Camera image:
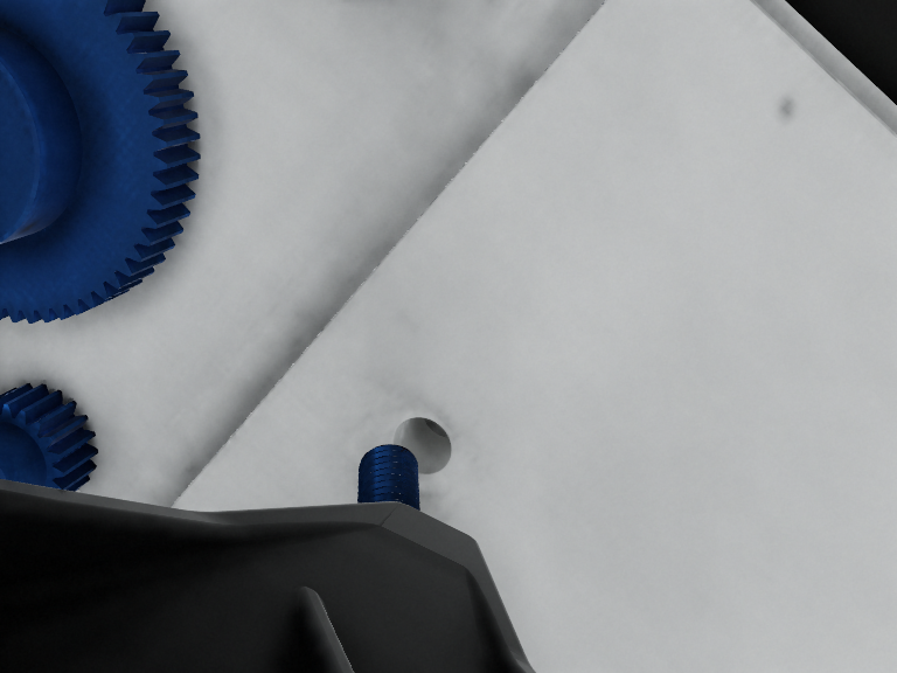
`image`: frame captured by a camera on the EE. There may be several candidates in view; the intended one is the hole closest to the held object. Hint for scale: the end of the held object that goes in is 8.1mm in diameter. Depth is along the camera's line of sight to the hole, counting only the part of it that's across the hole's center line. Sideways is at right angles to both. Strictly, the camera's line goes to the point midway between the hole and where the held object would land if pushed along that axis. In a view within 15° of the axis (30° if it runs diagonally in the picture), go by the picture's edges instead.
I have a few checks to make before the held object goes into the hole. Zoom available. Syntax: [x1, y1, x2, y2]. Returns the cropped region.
[310, 360, 460, 510]
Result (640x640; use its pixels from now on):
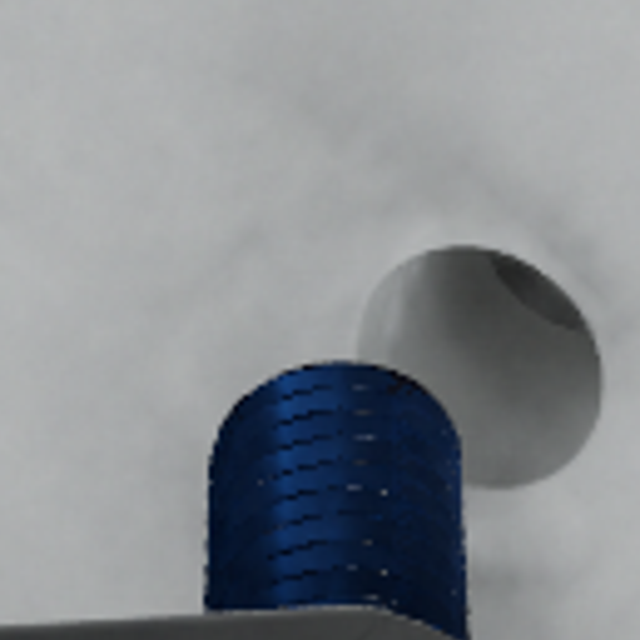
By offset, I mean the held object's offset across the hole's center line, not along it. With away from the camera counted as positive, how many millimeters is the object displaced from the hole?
-0.6 mm
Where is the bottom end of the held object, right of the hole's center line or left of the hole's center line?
Left
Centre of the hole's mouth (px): [476, 370]
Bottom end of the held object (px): [335, 455]
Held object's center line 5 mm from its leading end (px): [335, 553]
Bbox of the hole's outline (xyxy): [356, 250, 598, 487]
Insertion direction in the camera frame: [0.29, -0.30, 0.91]
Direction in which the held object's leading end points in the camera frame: [-0.05, -0.50, 0.86]
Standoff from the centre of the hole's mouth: 11.1 mm
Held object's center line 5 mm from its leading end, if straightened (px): [280, 521]
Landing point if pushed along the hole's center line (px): [444, 322]
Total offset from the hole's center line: 2.0 mm
